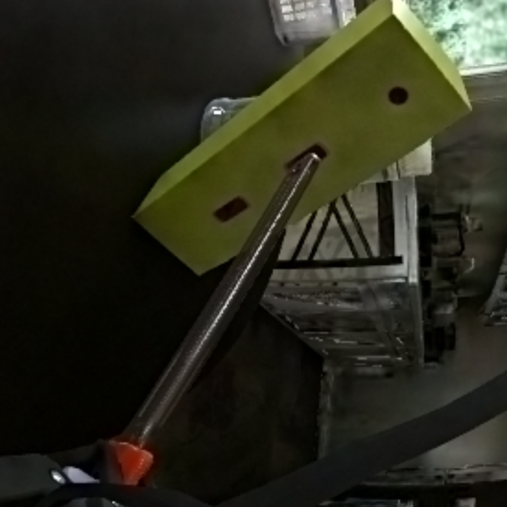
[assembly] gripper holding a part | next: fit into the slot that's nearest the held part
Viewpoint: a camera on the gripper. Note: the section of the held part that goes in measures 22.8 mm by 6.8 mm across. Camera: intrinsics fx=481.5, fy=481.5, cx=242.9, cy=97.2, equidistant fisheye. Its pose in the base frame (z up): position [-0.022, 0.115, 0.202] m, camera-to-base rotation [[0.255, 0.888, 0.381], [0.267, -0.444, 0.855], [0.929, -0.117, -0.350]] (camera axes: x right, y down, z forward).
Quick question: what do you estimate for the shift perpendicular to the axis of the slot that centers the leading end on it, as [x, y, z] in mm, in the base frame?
[6.0, 0.0, -3.9]

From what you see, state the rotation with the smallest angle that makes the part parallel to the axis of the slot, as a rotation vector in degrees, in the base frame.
[-11, 0, -2]

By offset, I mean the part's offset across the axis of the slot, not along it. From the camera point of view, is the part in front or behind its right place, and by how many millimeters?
In front, 7 mm

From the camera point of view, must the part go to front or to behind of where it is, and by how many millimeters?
To behind, 7 mm

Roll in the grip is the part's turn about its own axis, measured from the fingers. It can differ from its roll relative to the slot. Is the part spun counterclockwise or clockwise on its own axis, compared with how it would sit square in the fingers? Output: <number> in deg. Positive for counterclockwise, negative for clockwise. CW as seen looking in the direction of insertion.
+2

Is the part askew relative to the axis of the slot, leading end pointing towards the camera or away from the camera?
towards

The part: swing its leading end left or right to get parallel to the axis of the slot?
left

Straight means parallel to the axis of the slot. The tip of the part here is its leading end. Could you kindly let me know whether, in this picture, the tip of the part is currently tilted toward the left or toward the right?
The tip is tilted toward the right.

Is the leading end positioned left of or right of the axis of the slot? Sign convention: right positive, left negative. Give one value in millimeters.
+1

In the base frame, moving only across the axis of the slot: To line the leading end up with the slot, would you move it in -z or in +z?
-z
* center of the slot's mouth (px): (306, 160)
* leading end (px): (308, 159)
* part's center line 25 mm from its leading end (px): (291, 188)
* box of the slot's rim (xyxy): [284, 142, 328, 176]
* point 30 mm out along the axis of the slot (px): (296, 192)
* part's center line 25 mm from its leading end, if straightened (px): (300, 187)
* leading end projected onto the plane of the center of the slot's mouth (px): (310, 150)
